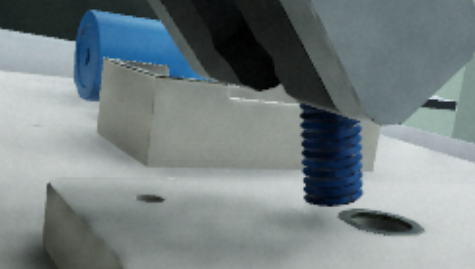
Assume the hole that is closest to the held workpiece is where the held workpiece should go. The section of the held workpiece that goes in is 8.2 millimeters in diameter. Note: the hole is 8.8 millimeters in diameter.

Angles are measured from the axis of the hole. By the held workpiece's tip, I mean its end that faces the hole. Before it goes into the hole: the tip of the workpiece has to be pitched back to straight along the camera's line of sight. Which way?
Toward the lens
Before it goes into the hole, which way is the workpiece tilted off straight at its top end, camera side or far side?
Camera side
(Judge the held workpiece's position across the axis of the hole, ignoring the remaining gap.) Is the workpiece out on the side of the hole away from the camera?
No
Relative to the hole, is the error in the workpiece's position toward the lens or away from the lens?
Toward the lens
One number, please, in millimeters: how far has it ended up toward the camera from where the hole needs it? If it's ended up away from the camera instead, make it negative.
+2 mm
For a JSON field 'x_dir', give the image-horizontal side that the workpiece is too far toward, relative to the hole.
left
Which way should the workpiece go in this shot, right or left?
It should go right.
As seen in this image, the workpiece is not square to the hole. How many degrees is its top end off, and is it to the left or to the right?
10 degrees, to the left
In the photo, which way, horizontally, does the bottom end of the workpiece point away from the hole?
Right
